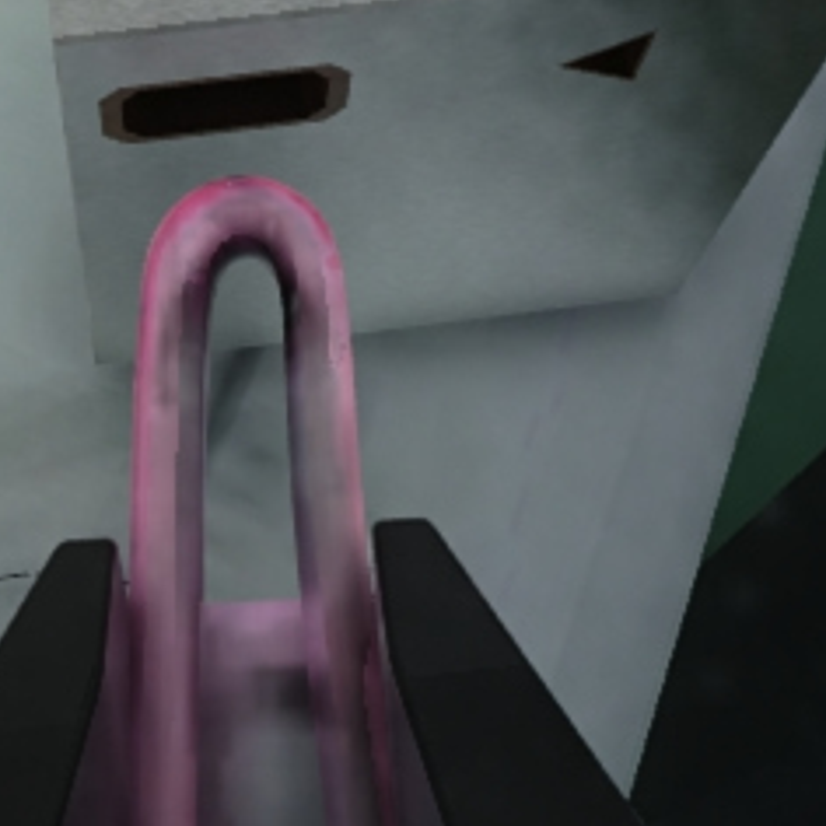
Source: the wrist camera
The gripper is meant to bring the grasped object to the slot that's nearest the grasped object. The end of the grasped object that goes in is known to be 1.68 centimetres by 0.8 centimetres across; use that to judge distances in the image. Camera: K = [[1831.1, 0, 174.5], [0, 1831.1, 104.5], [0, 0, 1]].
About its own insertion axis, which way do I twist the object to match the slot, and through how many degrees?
Clockwise, through 5.4 degrees.
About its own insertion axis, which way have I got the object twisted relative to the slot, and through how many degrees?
Counterclockwise, through 5.4 degrees.
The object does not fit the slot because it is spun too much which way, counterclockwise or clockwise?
counterclockwise
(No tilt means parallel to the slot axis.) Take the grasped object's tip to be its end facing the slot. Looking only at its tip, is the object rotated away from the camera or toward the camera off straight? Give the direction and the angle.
Away from the camera, 3.8°
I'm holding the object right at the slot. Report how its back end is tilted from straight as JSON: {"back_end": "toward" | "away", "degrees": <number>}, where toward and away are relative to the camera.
{"back_end": "toward", "degrees": 3.8}
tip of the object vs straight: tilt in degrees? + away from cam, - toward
+3.8°
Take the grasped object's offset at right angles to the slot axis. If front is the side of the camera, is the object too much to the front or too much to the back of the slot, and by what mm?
Too much to the front, 1.6 mm.
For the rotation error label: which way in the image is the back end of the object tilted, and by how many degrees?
Left, 6.1°
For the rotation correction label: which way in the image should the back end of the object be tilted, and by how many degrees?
Right, 6.1°
